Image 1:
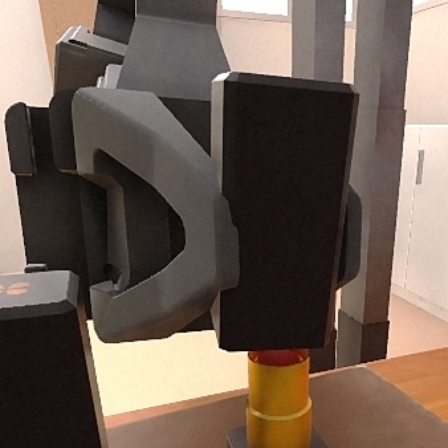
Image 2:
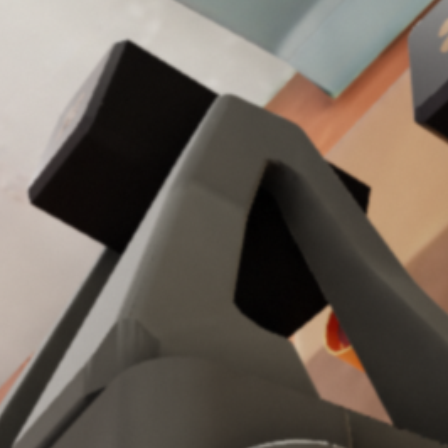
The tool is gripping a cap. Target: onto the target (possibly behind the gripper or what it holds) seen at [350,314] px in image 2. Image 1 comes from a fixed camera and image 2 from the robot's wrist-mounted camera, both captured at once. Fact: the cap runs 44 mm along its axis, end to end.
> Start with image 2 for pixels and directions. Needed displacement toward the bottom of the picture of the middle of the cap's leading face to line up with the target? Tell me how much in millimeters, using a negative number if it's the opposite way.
5
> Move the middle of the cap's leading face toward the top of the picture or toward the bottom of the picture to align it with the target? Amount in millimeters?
Down, 5 mm
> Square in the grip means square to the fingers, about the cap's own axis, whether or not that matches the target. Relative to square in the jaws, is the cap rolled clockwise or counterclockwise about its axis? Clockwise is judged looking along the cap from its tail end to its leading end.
Clockwise
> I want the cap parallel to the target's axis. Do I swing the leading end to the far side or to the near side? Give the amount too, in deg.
Far side, 5°
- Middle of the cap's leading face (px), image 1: (266, 325)
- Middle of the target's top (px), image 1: (278, 353)
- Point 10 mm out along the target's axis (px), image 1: (278, 309)
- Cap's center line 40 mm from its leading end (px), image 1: (280, 104)
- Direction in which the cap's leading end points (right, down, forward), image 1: [-0.08, 0.90, 0.42]
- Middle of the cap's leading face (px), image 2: (323, 264)
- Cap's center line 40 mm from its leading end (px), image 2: (94, 129)
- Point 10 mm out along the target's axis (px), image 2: (298, 284)
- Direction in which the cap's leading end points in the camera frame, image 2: [0.83, 0.50, 0.23]
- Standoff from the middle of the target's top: 8 mm
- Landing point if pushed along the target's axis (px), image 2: (365, 288)
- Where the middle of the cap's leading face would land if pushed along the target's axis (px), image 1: (267, 361)
